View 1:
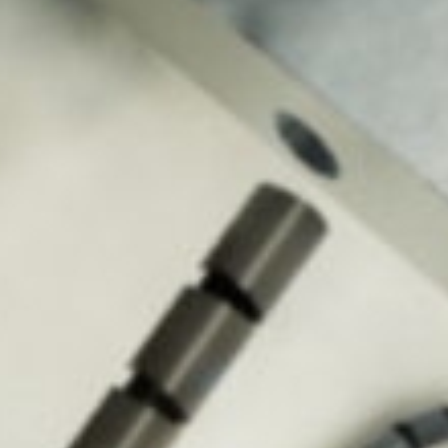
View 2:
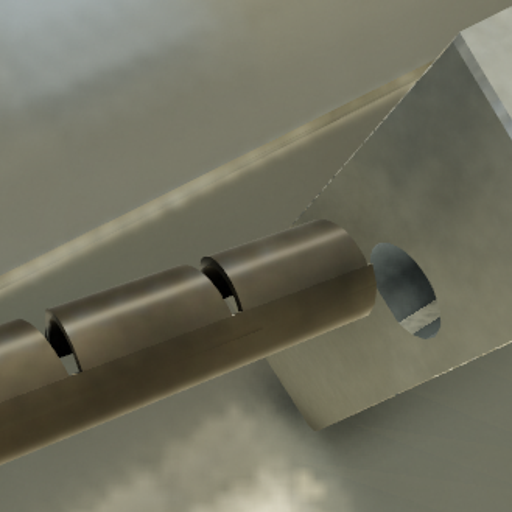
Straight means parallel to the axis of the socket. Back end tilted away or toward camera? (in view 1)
toward

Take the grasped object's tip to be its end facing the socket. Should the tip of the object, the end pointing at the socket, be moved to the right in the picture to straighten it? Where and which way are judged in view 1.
Yes

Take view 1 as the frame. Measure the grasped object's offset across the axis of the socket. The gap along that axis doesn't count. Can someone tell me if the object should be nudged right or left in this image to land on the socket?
It should be nudged left.

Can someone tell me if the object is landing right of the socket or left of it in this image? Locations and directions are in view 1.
It's landing right of it.

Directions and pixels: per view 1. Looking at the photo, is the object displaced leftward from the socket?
No

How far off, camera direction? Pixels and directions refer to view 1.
6 mm too close to the camera.
